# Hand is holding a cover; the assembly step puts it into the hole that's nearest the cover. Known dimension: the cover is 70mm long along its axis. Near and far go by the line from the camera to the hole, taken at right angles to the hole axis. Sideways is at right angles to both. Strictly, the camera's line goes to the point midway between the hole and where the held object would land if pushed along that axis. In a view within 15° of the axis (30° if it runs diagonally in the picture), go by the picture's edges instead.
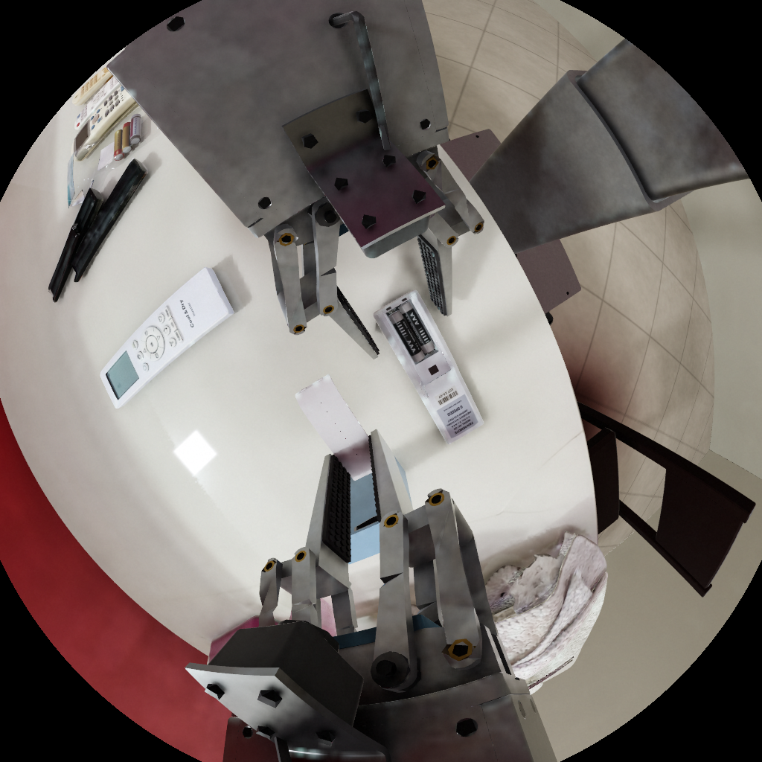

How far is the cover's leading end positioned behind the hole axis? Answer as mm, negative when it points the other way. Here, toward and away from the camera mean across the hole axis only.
2.6
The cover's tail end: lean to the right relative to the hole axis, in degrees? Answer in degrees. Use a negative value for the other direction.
0.6
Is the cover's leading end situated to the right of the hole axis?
yes
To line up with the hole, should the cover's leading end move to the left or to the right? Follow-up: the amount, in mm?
18.9 mm left
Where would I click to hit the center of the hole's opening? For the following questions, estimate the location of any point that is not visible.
(373, 520)
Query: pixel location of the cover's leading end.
(370, 472)
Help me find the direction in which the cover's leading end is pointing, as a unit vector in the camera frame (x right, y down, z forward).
[0.50, 0.83, 0.24]
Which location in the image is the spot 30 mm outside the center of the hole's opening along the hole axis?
(349, 490)
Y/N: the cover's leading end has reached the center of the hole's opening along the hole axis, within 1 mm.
no
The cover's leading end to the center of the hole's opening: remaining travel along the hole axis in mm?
30.1 mm
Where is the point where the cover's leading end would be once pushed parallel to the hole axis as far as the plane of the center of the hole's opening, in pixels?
(393, 502)
